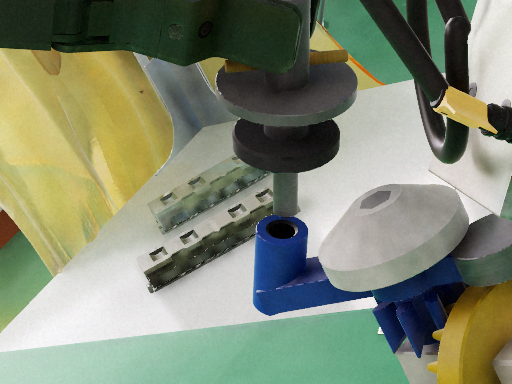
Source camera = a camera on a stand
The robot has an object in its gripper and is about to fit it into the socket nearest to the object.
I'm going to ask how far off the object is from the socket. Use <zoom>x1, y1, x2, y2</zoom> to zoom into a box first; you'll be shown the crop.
<zoom>220, 130, 340, 250</zoom>
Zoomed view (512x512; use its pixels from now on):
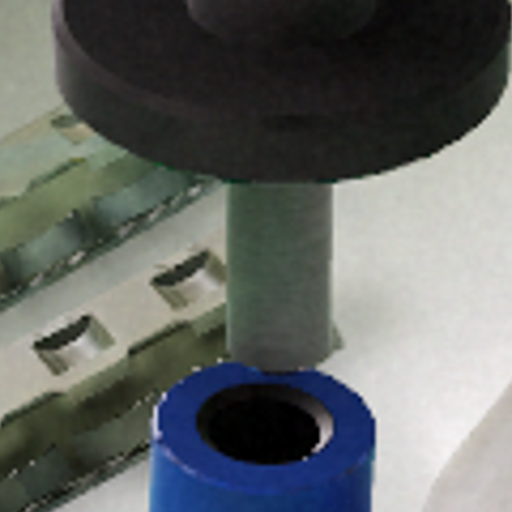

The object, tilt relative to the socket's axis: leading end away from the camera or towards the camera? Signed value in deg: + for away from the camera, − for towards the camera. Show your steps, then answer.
Leading end at x=278, y=351
20 mm back along its center line: x=280, y=127
If it were straight, that would be at x=284, y=132
The difference has a component of 5.0 px away from the camera
At about 7.43 px/mm, that's 5.0 / 7.43 = 0.7 mm
Its back end leans asin(0.7 / 20) = 2° that way, so its leading end points towards the camera
So: -2

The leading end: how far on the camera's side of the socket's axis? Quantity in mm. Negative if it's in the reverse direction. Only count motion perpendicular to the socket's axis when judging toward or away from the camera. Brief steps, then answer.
Leading end at x=278, y=351, socket at x=265, y=425
Gap along the axis ≈ 3.1 mm
Pushed straight in, it lands at x=277, y=385
Its miss has a component of 40.6 px away from the camera
Scale that way ≈ 7.7 px/mm
Offset = 40.6 / 7.7 = 5.3 mm
So: -5.3
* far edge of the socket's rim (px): x=266, y=391
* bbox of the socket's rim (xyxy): [208, 391, 323, 459]
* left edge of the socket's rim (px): x=207, y=423
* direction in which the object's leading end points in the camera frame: [0.00, 0.84, 0.54]
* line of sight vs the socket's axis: 54°
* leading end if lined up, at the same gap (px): x=266, y=391
